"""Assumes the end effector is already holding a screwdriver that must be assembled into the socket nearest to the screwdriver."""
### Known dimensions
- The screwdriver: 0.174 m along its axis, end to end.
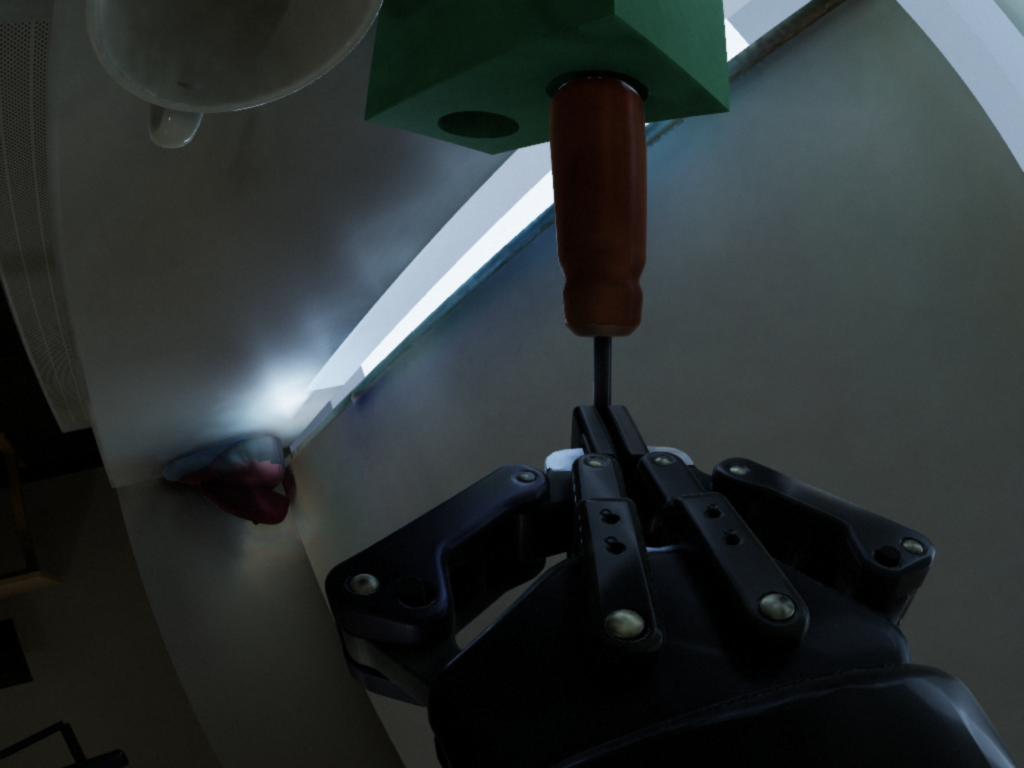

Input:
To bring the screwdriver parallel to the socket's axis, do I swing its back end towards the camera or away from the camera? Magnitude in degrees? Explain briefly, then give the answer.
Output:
Leading end at [595, 95]
50 mm back along its center line: [601, 227]
If it were straight, that would be at [590, 229]
The difference has a component of 2.2 px towards the camera
At about 0.47 px/mm, that's 2.2 / 0.47 = 4.7 mm
Its back end leans asin(4.7 / 50) = 5° that way, so its leading end points away from the camera
Answer: away, 5°
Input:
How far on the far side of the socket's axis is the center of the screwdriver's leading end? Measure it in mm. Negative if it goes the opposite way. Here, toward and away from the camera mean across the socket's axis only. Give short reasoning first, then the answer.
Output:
Leading end at [595, 95], socket at [597, 92]
Gap along the axis ≈ 4.0 mm
Pushed straight in, it lands at [596, 86]
Its miss has a component of 5.9 px towards the camera
Scale that way ≈ 1.09 px/mm
Offset = 5.9 / 1.09 = 5.4 mm
Answer: -5.4
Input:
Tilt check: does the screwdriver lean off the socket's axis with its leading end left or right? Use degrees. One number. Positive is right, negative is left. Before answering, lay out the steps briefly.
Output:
Leading end at [595, 95]
50 mm back along its center line: [601, 227]
If it were straight, that would be at [590, 229]
The difference has a component of 10.2 px right
At about 2.97 px/mm, that's 10.2 / 2.97 = 3.4 mm
Its back end leans asin(3.4 / 50) = 4° that way, so its leading end points left
Answer: -4
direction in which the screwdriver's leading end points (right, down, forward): [0.00, -1.00, -0.04]
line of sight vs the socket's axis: 66°
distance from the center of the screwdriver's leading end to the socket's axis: 5.4 mm
